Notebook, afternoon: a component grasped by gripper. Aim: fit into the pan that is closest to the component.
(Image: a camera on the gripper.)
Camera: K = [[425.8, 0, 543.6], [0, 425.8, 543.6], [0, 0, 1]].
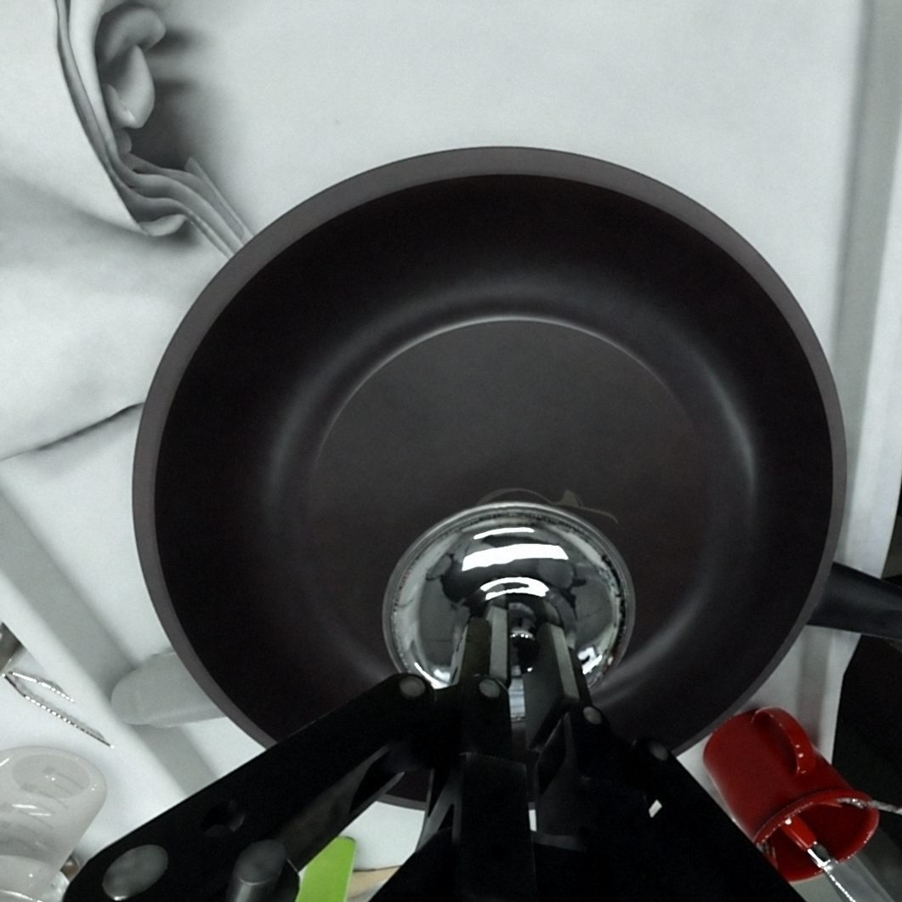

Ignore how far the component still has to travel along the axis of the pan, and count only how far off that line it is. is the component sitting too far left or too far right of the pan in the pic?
too far left
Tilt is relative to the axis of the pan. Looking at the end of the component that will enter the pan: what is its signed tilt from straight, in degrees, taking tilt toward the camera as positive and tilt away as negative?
-4°
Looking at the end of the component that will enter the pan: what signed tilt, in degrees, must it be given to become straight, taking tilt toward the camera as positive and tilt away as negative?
4°
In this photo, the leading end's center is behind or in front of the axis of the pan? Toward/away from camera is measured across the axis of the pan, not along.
in front
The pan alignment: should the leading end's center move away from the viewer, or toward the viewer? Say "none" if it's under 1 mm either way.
away
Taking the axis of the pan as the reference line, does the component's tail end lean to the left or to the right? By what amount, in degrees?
left, 2°
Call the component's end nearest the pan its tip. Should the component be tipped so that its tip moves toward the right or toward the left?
Its tip should move toward the left.
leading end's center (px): (513, 620)
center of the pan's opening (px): (536, 582)
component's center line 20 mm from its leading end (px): (516, 650)
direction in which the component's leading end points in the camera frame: [-0.12, -0.33, 0.93]
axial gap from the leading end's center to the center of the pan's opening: 34.8 mm
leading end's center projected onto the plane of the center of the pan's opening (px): (505, 578)
